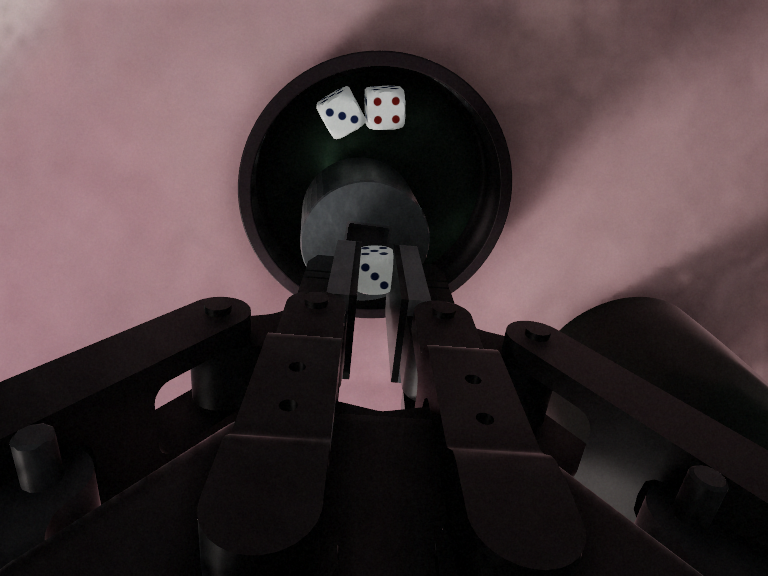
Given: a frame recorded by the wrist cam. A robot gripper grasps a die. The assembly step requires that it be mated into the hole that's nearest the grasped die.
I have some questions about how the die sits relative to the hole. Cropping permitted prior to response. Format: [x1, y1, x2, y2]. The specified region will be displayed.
[330, 200, 450, 320]
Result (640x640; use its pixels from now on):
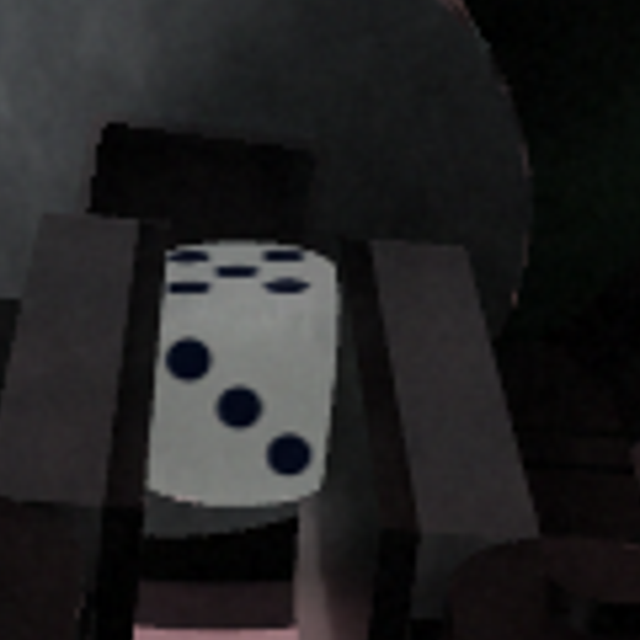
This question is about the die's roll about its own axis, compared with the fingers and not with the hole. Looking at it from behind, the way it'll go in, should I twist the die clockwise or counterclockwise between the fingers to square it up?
clockwise
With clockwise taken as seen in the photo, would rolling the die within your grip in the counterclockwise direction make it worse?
Yes
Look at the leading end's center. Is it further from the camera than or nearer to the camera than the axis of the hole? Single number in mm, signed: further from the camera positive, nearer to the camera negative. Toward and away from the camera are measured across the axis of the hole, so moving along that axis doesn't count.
5
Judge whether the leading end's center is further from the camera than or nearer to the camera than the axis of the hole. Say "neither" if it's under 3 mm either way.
further
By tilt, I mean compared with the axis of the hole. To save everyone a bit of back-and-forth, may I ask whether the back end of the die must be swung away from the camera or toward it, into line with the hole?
Away
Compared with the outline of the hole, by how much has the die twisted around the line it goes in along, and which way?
Anticlockwise, 11°.
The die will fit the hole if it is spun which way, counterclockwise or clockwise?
clockwise
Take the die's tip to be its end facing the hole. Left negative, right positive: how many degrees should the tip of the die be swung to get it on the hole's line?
-4°
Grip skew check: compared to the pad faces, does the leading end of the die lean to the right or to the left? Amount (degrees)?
0°
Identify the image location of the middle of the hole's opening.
(192, 237)
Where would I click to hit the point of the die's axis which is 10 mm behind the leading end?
(239, 401)
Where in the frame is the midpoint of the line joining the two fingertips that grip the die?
(233, 453)
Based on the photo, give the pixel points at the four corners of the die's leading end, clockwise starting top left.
(132, 242), (337, 239), (337, 431), (137, 434)
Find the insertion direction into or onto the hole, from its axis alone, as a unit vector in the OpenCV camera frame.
[-0.12, -0.46, 0.88]
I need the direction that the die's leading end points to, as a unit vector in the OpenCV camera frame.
[-0.03, -0.37, 0.93]
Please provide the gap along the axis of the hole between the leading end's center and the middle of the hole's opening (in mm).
2 mm
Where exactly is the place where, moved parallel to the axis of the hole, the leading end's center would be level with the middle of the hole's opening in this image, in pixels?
(231, 319)
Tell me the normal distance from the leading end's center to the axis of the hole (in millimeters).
5 mm
